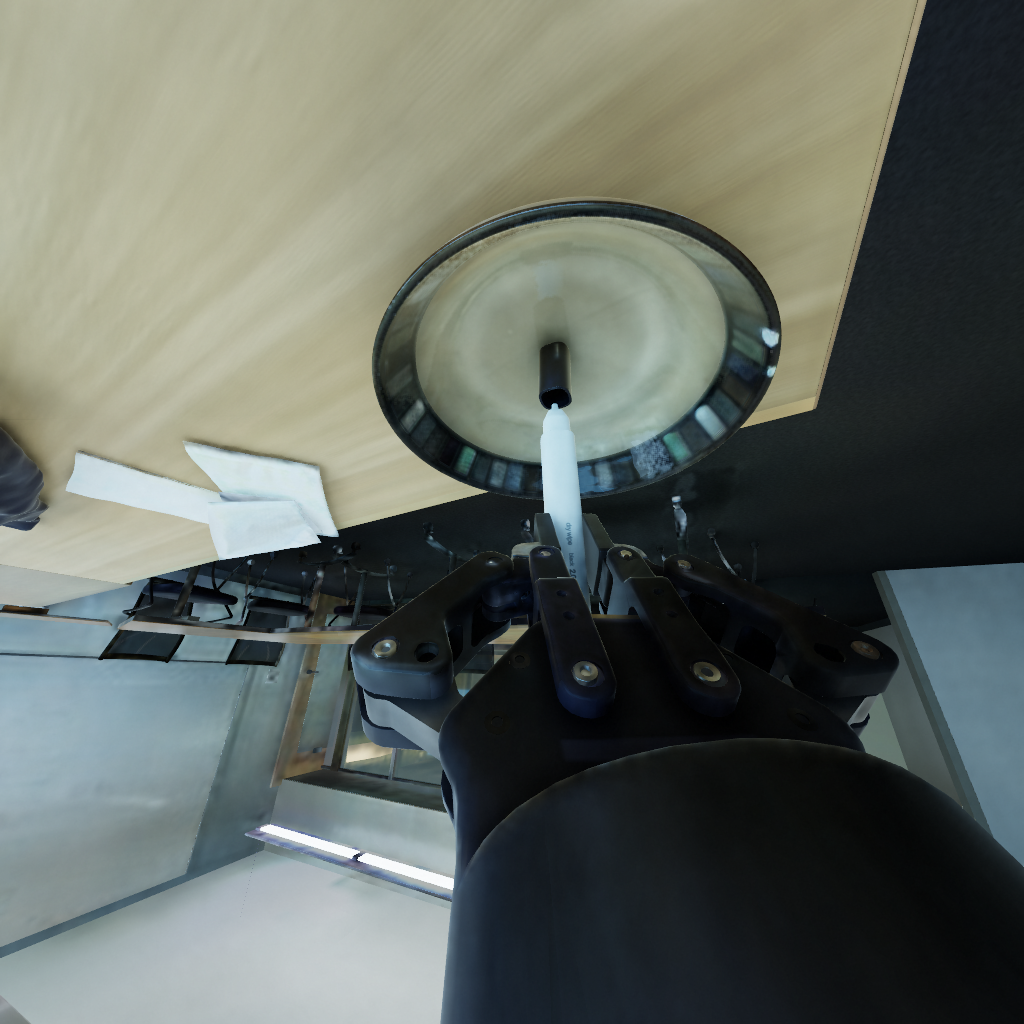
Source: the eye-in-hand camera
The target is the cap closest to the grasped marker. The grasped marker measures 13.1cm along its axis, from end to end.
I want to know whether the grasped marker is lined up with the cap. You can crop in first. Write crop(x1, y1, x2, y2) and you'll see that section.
crop(500, 370, 600, 470)
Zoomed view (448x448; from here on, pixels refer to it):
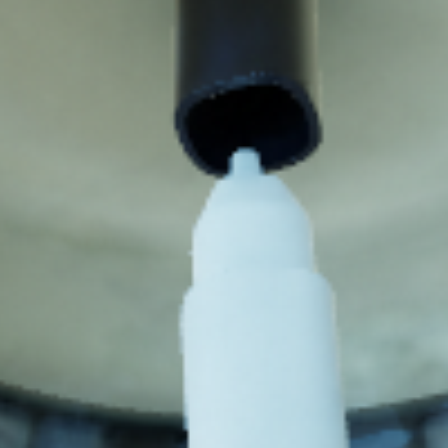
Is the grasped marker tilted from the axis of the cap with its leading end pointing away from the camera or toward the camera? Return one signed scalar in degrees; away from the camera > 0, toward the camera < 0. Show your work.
Leading end at (244,154)
30 mm back along its center line: (259,347)
If it were straight, that would be at (249,350)
The difference has a component of 2.5 px toward the camera
At about 4.77 px/mm, that's 2.5 / 4.77 = 0.5 mm
Its back end leans asin(0.5 / 30) = 1° that way, so its leading end points away from the camera
=> +1
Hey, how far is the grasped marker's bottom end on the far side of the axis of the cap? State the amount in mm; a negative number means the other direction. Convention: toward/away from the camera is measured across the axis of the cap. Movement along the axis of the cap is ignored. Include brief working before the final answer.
Leading end at (244,154), cap at (248,129)
Gap along the axis ≈ 2.4 mm
Pushed straight in, it lands at (244,139)
Its miss has a component of 10.3 px away from the camera
Scale that way ≈ 5.42 px/mm
Offset = 10.3 / 5.42 = 1.9 mm
=> +1.9
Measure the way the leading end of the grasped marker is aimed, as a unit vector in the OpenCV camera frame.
[-0.01, -0.90, 0.43]
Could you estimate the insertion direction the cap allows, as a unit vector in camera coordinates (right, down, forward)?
[0.03, -0.91, 0.41]
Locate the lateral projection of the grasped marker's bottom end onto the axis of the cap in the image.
(248,143)
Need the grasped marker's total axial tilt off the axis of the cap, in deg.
3°
